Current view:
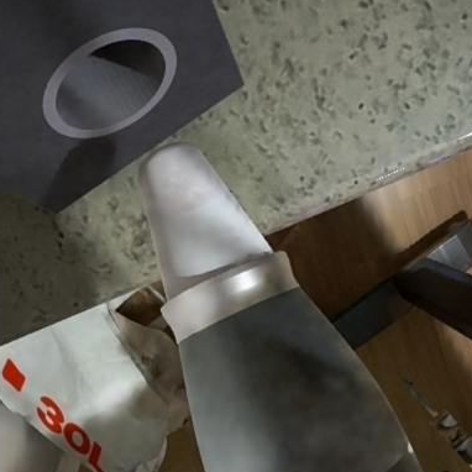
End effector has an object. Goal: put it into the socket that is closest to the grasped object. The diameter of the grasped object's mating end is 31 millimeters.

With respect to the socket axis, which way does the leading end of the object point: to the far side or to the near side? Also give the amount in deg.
7° to the near side
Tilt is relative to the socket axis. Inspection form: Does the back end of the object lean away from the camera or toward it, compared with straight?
The back end leans 7° away from the camera.
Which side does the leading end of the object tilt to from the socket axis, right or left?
right
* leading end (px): (164, 154)
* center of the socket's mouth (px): (112, 88)
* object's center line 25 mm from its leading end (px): (203, 239)
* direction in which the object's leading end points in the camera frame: [-0.42, -0.91, 0.02]
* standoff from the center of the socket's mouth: 24.4 mm
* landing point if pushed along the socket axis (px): (121, 82)
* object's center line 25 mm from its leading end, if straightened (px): (210, 232)
